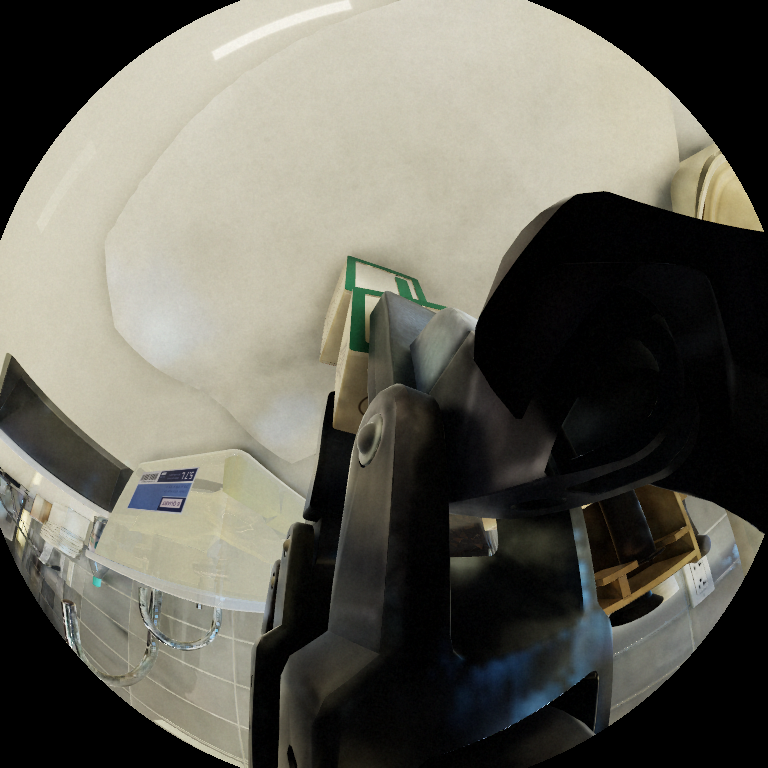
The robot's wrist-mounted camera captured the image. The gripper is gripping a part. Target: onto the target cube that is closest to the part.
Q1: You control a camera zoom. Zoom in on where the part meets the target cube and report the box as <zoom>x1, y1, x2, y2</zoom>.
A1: <zoom>220, 190, 520, 490</zoom>
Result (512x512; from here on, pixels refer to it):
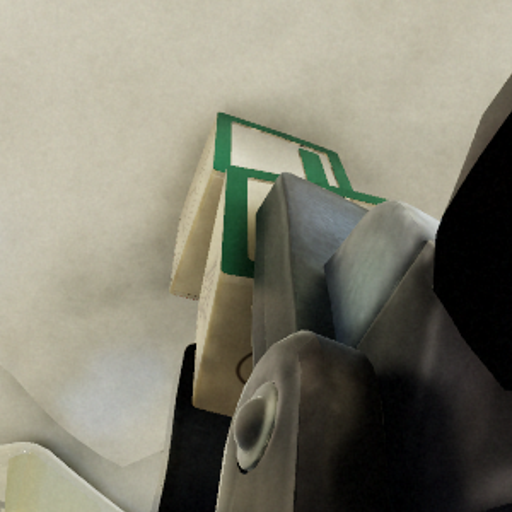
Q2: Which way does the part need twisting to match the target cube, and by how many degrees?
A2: Clockwise, 8°
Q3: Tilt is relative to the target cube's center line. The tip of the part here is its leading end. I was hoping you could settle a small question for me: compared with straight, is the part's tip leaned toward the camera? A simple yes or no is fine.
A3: No
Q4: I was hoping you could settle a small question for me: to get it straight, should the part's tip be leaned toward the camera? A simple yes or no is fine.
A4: Yes
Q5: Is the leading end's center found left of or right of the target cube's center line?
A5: right
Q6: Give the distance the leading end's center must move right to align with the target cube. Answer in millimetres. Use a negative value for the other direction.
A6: -5.5
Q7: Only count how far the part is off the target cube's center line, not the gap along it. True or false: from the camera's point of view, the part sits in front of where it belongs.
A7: True
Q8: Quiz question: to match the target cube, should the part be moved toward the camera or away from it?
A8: Away from it
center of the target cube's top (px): (262, 257)
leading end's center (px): (290, 251)
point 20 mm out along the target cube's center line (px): (269, 331)
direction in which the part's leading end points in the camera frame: [-0.06, -0.70, 0.72]
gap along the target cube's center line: 2.8 mm
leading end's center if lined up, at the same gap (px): (263, 266)
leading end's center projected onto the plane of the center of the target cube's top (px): (289, 242)
